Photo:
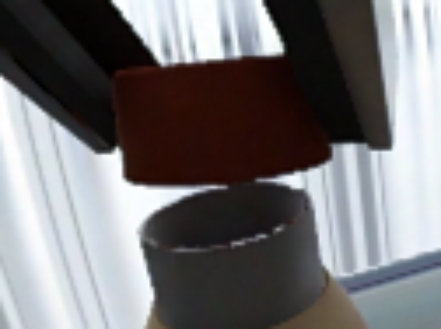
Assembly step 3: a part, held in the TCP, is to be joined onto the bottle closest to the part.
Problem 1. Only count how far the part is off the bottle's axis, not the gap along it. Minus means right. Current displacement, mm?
-2.4 mm
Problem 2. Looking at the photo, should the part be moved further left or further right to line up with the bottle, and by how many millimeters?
Further left, 2.4 mm
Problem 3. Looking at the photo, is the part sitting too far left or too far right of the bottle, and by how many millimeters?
Too far right, 2.4 mm
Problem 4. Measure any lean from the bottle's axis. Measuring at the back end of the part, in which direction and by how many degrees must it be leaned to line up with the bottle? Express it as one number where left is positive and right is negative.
+4°
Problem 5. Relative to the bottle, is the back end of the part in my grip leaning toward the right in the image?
Yes
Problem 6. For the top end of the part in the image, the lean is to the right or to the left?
right
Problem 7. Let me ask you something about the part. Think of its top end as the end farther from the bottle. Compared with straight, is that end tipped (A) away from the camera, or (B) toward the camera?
A
